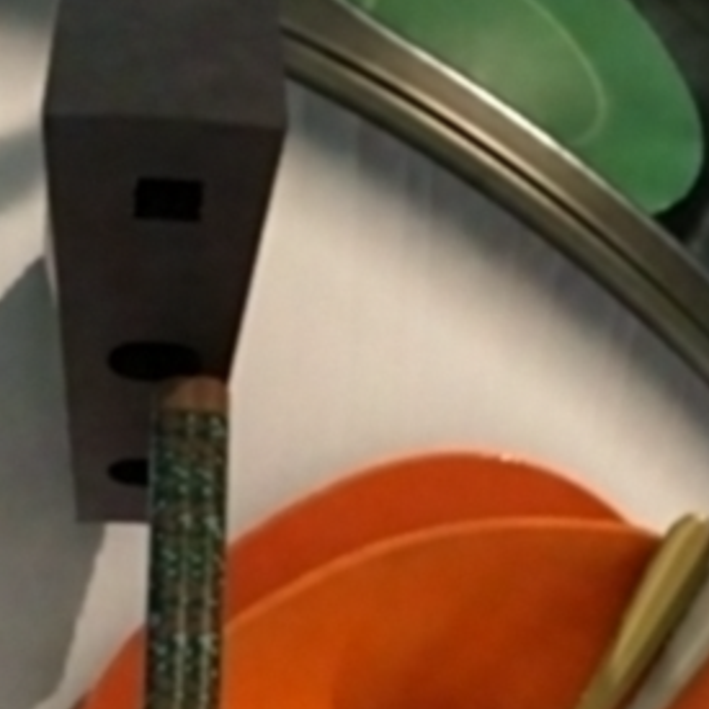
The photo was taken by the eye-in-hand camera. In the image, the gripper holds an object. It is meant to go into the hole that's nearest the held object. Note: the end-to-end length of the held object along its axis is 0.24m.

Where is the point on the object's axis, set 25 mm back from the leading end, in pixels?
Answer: (189, 494)

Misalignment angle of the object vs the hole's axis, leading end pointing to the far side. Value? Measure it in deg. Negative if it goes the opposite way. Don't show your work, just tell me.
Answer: +7

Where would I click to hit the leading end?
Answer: (192, 391)

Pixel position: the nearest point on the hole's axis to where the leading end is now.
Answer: (154, 384)

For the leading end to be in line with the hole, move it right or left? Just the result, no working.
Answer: Left

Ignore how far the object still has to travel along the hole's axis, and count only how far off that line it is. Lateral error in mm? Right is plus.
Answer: 6.6 mm

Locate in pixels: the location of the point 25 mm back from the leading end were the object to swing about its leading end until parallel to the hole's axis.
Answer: (189, 503)

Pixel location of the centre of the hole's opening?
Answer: (154, 362)

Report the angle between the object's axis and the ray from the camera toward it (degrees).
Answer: 48

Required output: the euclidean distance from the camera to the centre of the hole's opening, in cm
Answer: 18.4 cm

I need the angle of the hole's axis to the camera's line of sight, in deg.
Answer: 53

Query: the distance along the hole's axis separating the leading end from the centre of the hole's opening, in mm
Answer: 5.4

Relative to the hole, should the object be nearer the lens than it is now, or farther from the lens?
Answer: Nearer

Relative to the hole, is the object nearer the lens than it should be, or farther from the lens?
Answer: Farther

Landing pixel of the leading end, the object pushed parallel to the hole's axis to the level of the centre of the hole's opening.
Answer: (192, 369)

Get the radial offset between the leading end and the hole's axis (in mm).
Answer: 6.9
